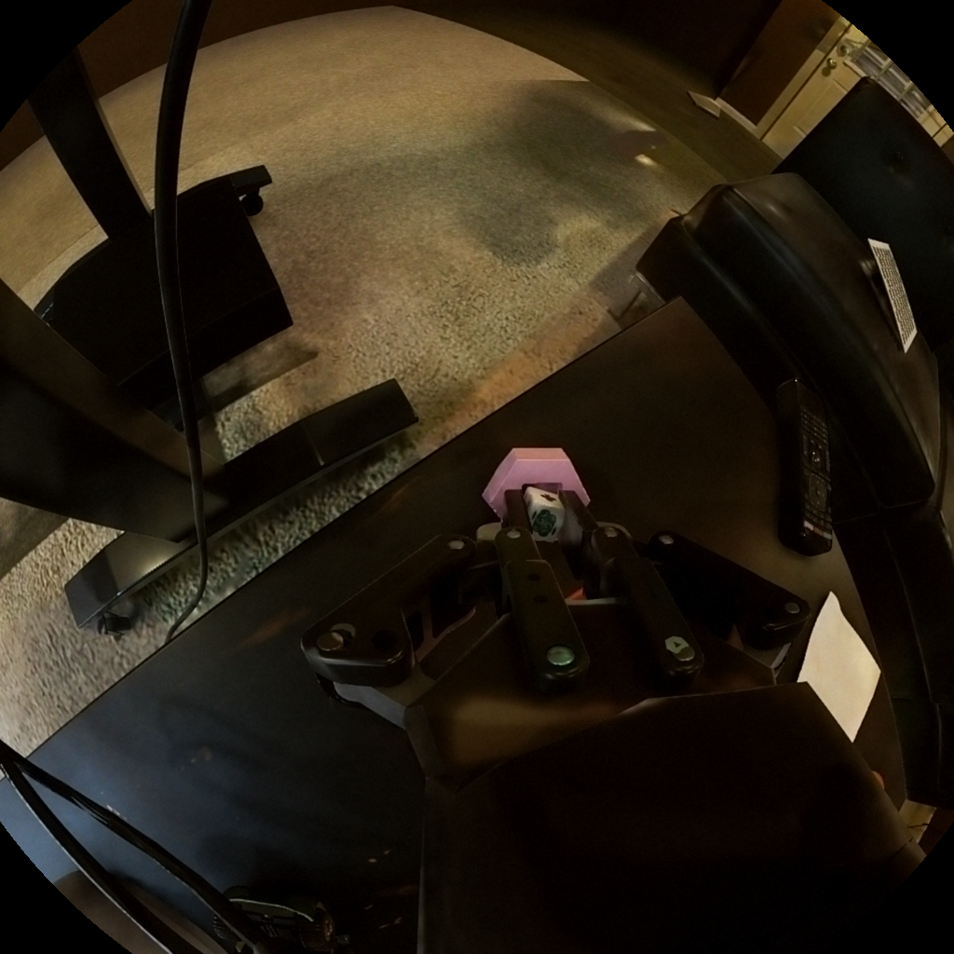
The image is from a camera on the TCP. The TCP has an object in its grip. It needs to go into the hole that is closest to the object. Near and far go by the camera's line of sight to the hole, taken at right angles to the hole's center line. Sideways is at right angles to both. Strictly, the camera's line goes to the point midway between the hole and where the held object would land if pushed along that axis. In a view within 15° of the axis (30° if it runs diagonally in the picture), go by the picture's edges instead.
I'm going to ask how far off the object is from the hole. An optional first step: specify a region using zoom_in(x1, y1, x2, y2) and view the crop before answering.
zoom_in(490, 460, 590, 560)
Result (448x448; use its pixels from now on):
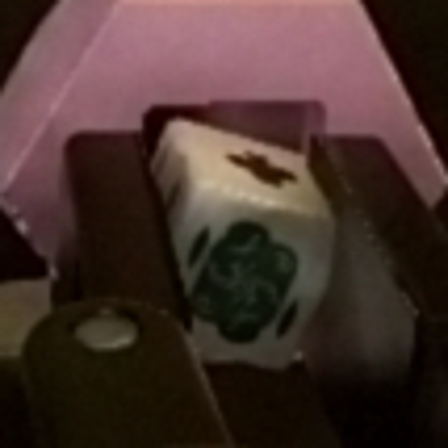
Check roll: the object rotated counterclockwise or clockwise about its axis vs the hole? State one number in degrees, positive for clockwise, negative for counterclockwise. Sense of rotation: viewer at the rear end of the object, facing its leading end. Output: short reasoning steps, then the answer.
Across its leading end, its midline runs from [139, 183] to [288, 230]
Matched to the hole, that would run from [133, 208] to [295, 206]
So it's rolled about 19° clockwise
So: 19
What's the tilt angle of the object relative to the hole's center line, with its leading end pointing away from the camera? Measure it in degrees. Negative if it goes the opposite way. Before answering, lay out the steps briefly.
Leading end at [215, 207]
10 mm back along its center line: [230, 253]
If it were straight, that would be at [230, 251]
The difference has a component of 1.3 px farther from the camera
At about 9.6 px/mm, that's 1.3 / 9.6 = 0.1 mm
Its rear end leans asin(0.1 / 10) = 1° that way, so its leading end points closer to the camera
So: -1
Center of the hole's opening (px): [230, 189]
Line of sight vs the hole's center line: 25°
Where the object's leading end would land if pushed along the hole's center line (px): [212, 199]
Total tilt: 1°
